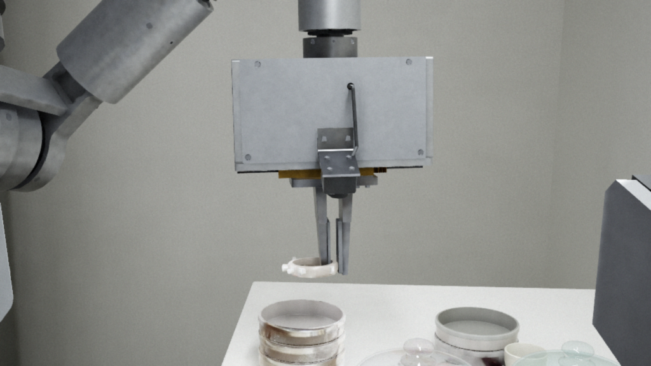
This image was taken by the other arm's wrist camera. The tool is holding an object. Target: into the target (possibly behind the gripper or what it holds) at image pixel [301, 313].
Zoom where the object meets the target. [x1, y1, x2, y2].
[200, 166, 400, 366]
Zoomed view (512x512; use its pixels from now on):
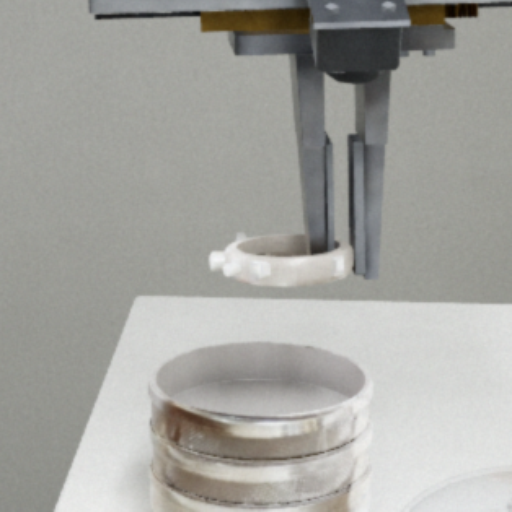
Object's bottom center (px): (288, 273)
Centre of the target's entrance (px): (260, 377)
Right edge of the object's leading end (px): (352, 272)
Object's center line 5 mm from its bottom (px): (288, 258)
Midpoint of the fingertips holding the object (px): (342, 270)
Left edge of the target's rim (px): (155, 376)
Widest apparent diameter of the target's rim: 209 px
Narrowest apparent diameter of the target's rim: 72 px
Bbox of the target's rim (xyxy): [155, 343, 364, 415]
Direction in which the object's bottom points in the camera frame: [0.02, 0.99, 0.10]
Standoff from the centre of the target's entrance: 29 mm
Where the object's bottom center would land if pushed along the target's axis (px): (287, 362)
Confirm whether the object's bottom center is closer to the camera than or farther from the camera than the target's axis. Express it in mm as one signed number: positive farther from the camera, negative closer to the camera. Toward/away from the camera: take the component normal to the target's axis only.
14
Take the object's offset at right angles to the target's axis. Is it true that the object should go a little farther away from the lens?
No
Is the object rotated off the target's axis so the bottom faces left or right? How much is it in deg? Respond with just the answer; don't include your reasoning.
Right, 2 deg
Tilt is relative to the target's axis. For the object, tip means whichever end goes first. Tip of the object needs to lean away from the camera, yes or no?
Yes
